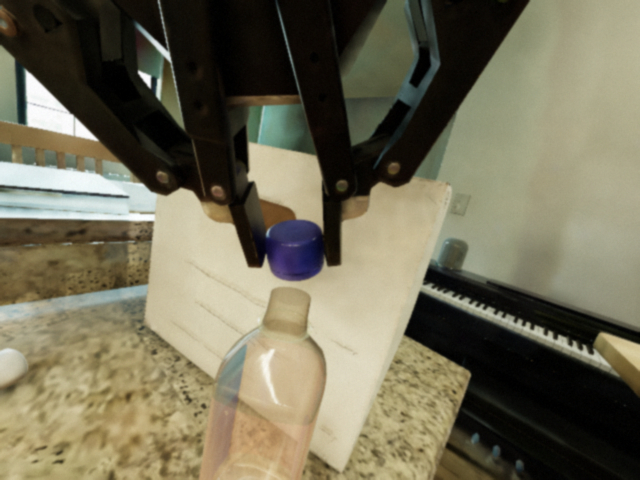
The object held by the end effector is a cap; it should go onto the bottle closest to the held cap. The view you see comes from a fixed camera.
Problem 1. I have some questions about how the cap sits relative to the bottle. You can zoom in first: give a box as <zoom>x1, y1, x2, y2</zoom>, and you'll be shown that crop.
<zoom>230, 190, 360, 320</zoom>
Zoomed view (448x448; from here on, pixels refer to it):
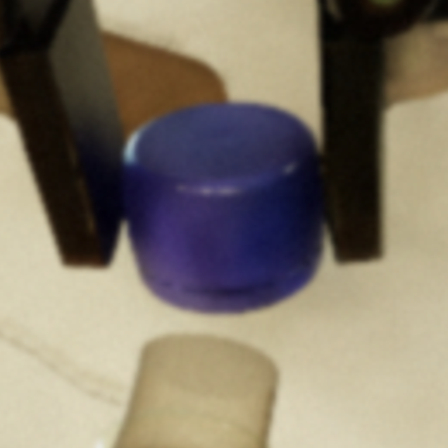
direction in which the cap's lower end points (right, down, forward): [0.04, 0.87, 0.50]
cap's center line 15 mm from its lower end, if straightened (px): (250, 169)
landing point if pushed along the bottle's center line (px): (210, 362)
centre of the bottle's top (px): (211, 362)
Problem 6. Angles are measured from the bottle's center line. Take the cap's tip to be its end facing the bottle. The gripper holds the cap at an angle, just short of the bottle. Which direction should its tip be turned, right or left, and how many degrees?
Left, 14.4 degrees
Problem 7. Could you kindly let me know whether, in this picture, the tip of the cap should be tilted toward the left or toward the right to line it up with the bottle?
The tip should be tilted toward the left.
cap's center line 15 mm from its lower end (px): (223, 177)
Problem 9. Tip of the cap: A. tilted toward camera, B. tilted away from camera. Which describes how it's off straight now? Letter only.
B
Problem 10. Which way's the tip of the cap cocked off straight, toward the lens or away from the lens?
Away
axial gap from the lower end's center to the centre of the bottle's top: 18 mm
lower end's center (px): (231, 258)
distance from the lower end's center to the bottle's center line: 0 mm
